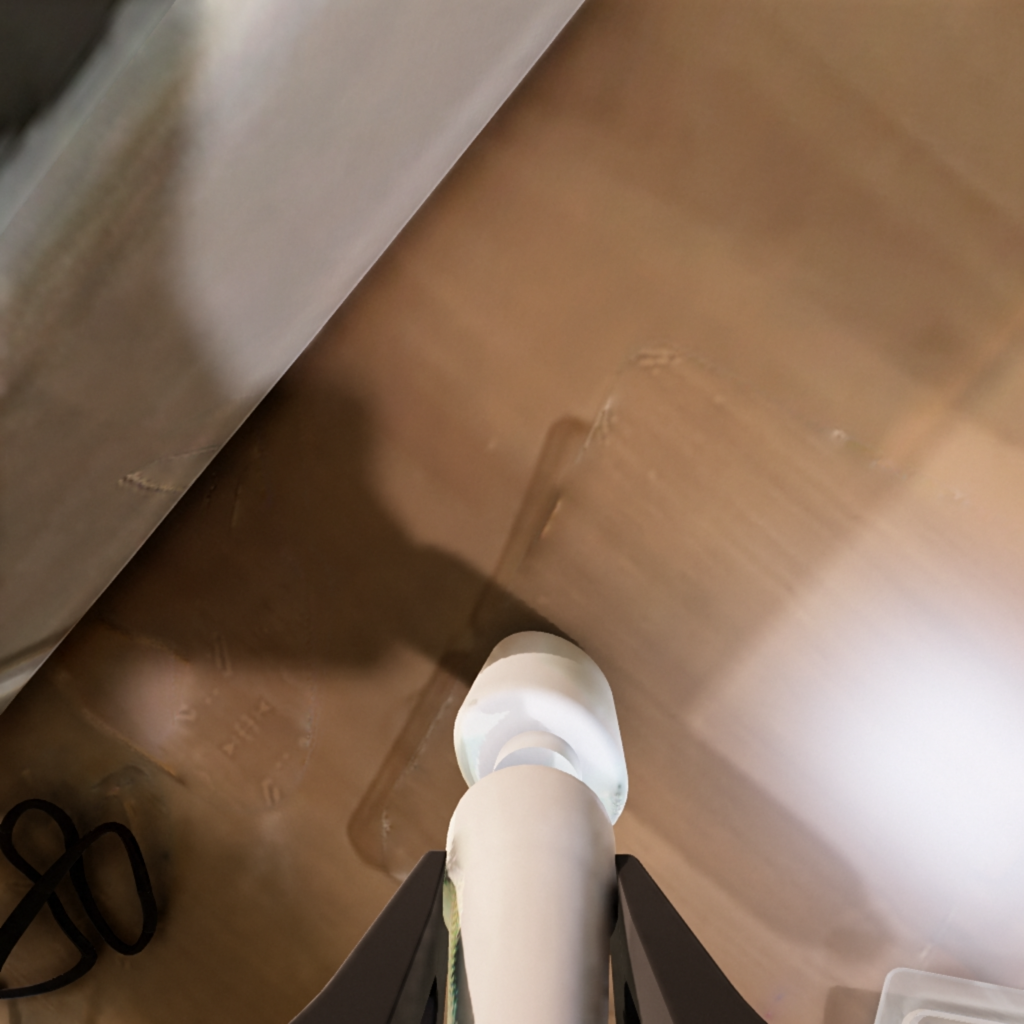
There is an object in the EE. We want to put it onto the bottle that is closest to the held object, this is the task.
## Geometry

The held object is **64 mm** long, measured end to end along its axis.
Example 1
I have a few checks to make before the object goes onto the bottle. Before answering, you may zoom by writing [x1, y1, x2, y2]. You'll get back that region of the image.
[250, 584, 690, 1024]
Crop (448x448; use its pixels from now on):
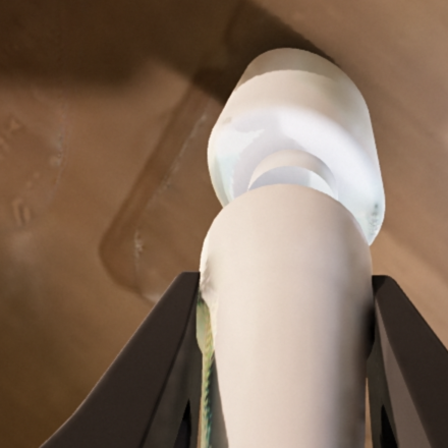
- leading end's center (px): [286, 255]
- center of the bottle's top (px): [290, 211]
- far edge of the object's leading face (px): [275, 326]
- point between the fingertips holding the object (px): [285, 309]
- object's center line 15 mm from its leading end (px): [284, 333]
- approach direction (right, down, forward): [0.10, -0.04, 0.99]
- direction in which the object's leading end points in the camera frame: [0.05, -0.21, 0.98]
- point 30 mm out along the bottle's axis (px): [275, 312]
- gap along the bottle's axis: 16.4 mm
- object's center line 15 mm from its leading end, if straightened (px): [278, 314]

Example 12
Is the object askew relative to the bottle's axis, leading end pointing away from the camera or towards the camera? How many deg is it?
9 degrees towards

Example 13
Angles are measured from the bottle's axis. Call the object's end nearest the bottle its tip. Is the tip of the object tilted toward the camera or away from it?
toward

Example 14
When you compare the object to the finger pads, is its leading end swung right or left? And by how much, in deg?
1 degree right

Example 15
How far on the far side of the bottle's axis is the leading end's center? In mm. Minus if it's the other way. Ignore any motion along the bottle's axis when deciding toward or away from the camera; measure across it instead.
-0.7

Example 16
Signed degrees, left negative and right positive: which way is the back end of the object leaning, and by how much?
+4°

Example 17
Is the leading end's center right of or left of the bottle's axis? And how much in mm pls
0.4 mm right
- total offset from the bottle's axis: 0.8 mm
